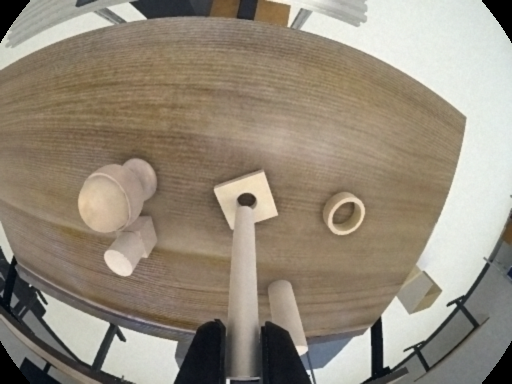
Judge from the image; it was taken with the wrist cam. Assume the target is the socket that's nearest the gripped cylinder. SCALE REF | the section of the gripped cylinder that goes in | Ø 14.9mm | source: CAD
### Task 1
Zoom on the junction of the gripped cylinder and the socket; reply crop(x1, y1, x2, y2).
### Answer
crop(190, 170, 290, 270)
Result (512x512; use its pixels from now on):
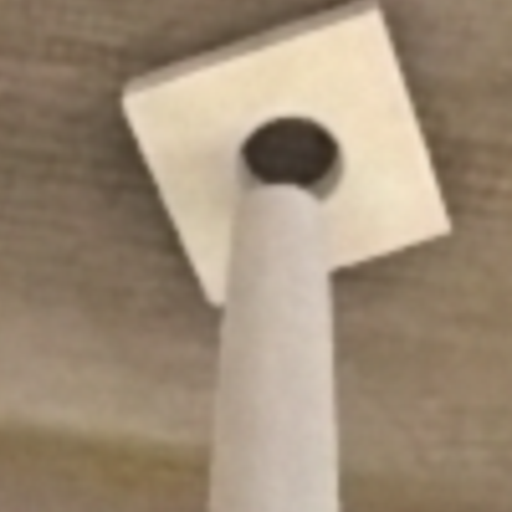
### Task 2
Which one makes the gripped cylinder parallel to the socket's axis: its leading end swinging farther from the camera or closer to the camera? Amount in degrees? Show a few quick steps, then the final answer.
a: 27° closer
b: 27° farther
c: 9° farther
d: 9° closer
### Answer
Leading end at (279, 222)
50 mm back along its center line: (279, 473)
If it were straight, that would be at (282, 422)
The difference has a component of 54.4 px farther from the camera
At about 6.63 px/mm, that's 54.4 / 6.63 = 8.2 mm
Its tail end leans asin(8.2 / 50) = 9° that way, so its leading end points closer to the camera
Answer: c
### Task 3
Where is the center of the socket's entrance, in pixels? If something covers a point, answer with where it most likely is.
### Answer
(290, 165)
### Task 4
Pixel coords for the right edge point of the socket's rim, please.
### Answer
(341, 164)
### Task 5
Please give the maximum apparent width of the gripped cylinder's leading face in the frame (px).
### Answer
96 px
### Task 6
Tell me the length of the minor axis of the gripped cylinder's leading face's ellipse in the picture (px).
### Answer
77 px
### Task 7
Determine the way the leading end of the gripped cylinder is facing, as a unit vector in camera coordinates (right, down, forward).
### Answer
[-0.05, -0.51, 0.86]
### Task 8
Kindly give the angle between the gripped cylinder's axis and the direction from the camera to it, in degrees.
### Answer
36°
